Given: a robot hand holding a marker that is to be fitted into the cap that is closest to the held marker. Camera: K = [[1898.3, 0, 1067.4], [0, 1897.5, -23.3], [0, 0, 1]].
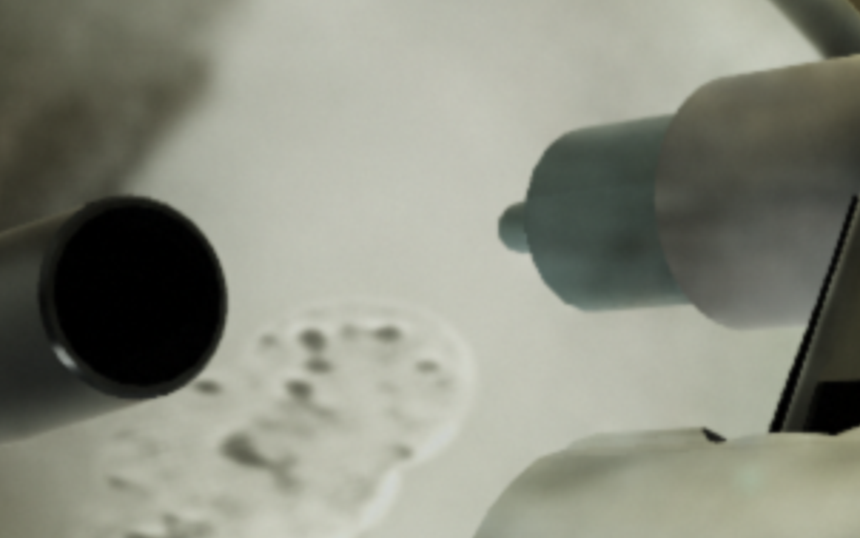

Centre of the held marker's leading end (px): x=506, y=229
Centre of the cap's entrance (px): x=140, y=294
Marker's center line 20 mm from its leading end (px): x=798, y=194
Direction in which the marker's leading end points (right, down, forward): [-0.84, 0.15, 0.52]
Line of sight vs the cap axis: 36°
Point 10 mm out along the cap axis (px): x=250, y=257
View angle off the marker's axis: 42°
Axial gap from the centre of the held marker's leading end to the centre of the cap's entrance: 28.3 mm
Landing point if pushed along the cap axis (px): x=166, y=336
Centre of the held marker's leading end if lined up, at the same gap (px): x=478, y=181
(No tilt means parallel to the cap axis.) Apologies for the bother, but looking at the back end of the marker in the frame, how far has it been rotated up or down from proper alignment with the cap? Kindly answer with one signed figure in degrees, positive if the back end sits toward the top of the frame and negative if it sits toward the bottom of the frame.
-7°
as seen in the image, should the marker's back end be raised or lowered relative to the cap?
it should be raised.
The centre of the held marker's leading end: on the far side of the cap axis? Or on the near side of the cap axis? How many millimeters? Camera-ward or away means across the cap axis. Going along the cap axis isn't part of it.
Far side, 0.8 mm
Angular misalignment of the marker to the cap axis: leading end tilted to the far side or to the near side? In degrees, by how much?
Far side, 4°
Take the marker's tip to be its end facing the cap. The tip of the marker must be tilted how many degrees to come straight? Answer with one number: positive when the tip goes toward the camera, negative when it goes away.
+4°
